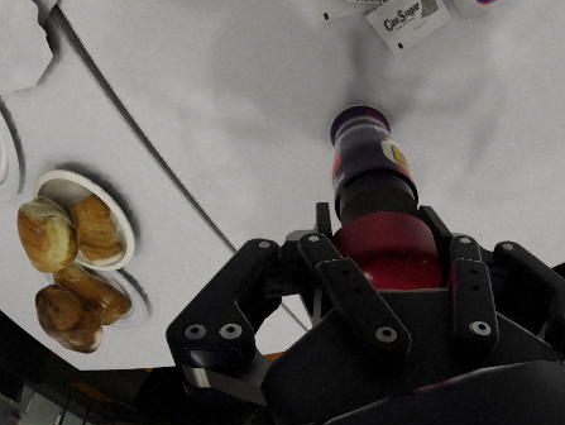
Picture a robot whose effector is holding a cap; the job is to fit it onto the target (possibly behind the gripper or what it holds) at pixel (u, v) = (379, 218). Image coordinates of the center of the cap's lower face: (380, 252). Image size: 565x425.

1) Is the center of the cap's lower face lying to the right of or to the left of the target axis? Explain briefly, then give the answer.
Leading end at (380, 252), target at (379, 218)
Gap along the axis ≈ 28.0 mm
Pushed straight on, it lands at (373, 214)
Its miss has a component of 5.3 px to the left
Scale that way ≈ 1.88 px/mm
Offset = 5.3 / 1.88 = 2.8 mm
=> Left
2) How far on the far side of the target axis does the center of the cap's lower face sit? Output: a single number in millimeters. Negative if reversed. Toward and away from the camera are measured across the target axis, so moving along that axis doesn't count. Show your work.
Leading end at (380, 252), target at (379, 218)
Gap along the axis ≈ 28.0 mm
Pushed straight on, it lands at (373, 214)
Its miss has a component of 4.9 px nearer to the camera
Scale that way ≈ 1.45 px/mm
Offset = 4.9 / 1.45 = 3.4 mm
=> -3.4
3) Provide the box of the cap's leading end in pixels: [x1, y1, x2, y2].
[326, 210, 433, 284]
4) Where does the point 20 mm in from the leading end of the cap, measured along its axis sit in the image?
(386, 287)
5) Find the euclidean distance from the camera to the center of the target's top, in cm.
17.7 cm
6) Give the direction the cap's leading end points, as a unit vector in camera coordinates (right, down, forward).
[0.04, -0.65, 0.76]
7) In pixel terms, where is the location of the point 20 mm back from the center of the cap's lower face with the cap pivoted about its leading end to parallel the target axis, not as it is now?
(386, 285)
